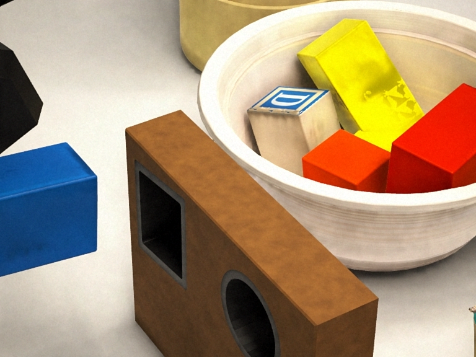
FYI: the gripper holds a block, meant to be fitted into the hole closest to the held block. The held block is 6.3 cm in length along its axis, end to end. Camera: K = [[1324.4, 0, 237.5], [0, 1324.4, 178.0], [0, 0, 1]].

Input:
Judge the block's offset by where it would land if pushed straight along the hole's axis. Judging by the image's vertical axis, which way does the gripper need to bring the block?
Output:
Down
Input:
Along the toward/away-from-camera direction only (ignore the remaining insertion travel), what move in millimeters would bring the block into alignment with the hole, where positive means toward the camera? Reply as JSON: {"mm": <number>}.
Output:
{"mm": -5}
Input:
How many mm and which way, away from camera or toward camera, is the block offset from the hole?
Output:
5 mm toward the camera.
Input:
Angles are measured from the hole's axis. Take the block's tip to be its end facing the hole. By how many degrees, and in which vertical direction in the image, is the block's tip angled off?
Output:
6° down
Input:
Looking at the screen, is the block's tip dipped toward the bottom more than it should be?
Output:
Yes
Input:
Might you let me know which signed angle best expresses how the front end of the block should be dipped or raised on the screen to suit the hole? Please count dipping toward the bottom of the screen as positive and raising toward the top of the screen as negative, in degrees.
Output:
-6°
